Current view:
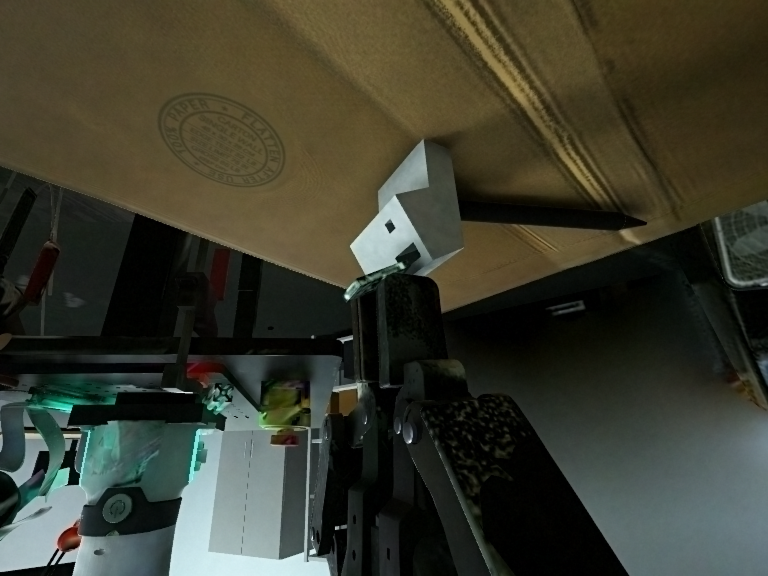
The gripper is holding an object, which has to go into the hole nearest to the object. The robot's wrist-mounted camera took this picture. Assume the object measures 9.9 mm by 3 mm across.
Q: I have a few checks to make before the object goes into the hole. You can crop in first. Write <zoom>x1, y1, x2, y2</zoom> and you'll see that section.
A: <zoom>320, 210, 450, 340</zoom>
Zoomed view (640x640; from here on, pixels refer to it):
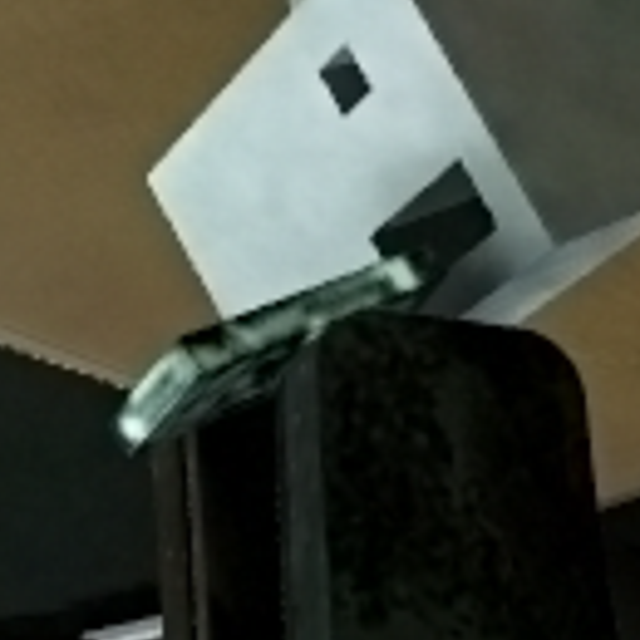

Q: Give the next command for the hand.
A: Swing the object's rear end 6.3 degrees toward the camera, pivoting on its leading end. Twist it 10.9 degrees clockwise, as seen from its rear end. Shift the object 4.0 mm up in the image. Then guide it straight in.

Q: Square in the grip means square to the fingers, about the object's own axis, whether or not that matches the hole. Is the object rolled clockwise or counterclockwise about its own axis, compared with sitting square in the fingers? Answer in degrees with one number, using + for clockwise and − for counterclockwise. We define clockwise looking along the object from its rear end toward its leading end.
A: -11.4
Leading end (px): (416, 295)
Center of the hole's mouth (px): (431, 232)
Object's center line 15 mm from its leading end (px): (258, 358)
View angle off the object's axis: 54.1 degrees
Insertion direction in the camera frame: [0.72, -0.31, 0.62]
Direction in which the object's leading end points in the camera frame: [0.78, -0.33, 0.53]
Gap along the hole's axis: 4.1 mm
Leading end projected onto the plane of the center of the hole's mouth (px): (452, 280)
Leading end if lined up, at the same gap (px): (394, 246)
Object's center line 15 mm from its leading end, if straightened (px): (270, 354)
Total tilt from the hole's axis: 6.3 degrees
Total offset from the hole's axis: 4.0 mm
